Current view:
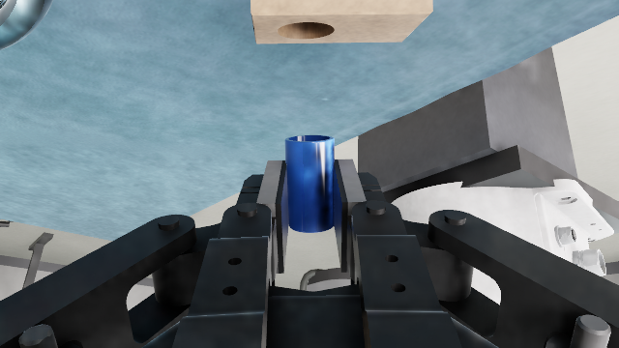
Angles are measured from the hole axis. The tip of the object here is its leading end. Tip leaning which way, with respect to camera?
Toward the camera.
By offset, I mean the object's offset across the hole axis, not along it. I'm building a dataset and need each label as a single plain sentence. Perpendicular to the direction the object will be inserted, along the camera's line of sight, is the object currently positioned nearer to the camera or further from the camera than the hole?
It is positioned further from the camera.
